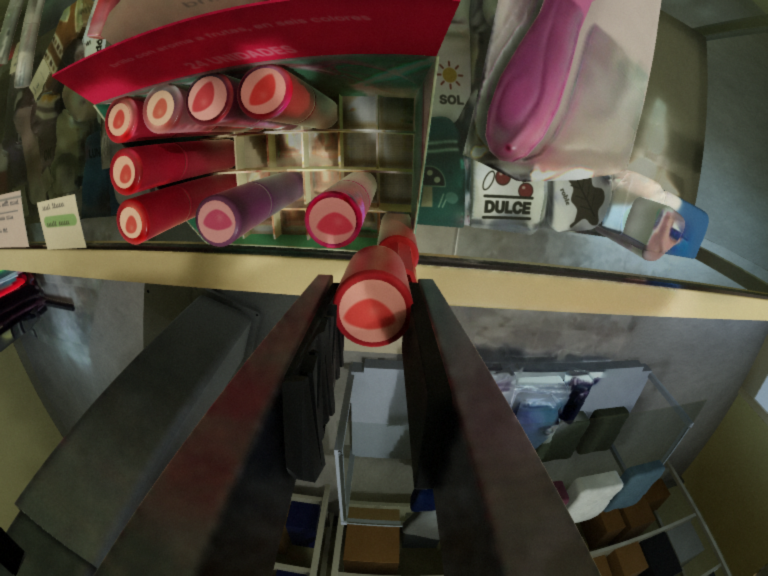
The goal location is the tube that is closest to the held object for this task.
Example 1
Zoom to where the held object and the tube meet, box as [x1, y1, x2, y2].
[290, 200, 450, 360]
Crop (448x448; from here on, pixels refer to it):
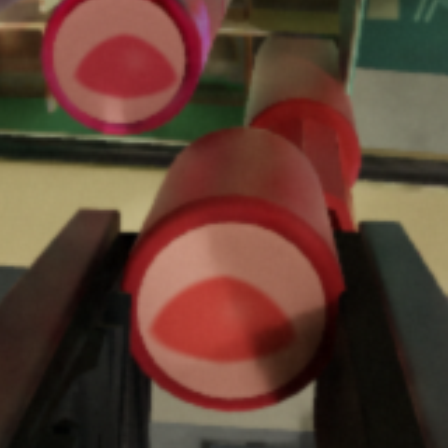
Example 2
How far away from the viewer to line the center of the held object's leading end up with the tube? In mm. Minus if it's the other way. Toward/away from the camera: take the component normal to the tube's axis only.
6.0
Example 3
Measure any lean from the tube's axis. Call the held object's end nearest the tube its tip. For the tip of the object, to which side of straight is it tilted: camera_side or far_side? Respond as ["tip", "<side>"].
["tip", "far_side"]
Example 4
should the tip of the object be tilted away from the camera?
no
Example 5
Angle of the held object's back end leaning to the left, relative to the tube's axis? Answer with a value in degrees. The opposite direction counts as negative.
-1
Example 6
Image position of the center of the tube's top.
(300, 238)
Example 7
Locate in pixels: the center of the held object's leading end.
(241, 207)
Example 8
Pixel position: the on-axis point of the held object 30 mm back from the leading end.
(231, 312)
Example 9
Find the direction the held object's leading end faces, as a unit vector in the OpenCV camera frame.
[0.00, -0.30, 0.96]
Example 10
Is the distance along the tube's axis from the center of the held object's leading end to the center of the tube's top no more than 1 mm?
No
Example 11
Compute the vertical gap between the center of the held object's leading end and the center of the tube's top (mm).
6.5 mm
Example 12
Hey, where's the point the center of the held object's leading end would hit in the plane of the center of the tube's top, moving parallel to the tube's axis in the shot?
(244, 185)
